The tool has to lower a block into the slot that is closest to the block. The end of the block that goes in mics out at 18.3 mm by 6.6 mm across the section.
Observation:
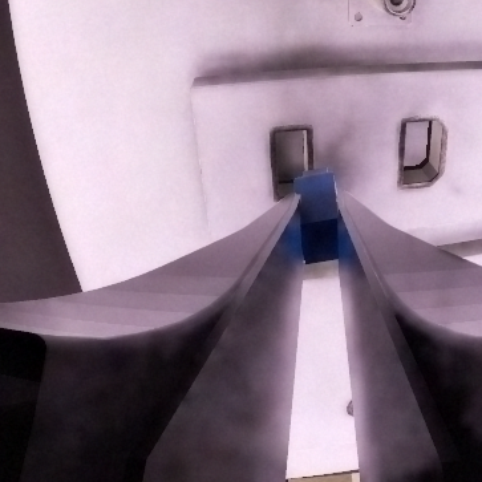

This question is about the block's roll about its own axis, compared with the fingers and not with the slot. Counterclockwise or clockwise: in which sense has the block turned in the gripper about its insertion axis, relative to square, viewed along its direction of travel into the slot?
Counterclockwise
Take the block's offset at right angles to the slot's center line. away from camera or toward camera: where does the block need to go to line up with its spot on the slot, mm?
toward camera, 9.0 mm
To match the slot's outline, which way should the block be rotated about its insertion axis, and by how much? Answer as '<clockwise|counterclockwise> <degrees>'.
clockwise 9
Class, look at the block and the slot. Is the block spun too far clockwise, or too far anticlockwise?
anticlockwise
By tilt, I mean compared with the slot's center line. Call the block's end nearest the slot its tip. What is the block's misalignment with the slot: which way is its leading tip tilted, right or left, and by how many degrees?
Right, 6 degrees
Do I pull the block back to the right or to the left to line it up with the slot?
left
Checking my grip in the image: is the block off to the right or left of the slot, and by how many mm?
Right, 4.8 mm
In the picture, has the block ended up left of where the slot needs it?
No
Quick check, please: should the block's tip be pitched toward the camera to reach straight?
Yes
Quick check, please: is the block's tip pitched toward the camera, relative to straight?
No
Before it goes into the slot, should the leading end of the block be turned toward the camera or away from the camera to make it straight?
toward
